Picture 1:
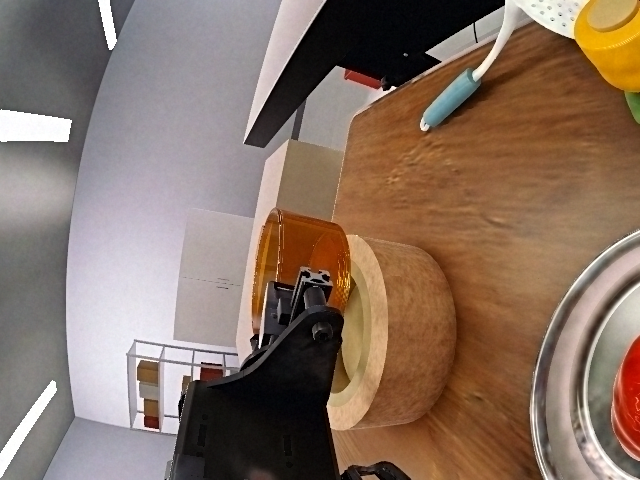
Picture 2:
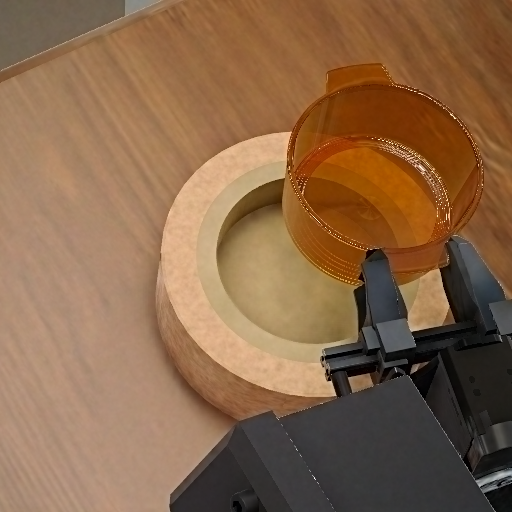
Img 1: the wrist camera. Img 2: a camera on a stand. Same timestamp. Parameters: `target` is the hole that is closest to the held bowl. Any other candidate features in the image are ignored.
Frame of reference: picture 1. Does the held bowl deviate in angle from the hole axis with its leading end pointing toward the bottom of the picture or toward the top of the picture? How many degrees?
0 degrees

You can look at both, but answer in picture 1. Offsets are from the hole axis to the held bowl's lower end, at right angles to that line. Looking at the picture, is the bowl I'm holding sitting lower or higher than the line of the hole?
higher

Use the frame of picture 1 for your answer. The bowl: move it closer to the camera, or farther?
Farther

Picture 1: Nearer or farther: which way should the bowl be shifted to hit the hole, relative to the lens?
Farther
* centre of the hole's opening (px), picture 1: (334,331)
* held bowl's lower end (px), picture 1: (325,283)
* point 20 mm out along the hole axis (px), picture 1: (305,329)
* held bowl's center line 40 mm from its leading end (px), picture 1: (263,275)
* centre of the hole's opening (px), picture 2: (309,257)
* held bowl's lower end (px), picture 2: (369,210)
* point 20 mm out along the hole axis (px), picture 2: (316,237)
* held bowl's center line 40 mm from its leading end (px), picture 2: (386,164)
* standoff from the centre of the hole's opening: 12.0 mm
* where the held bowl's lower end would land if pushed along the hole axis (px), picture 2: (364,222)
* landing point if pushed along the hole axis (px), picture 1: (342,285)
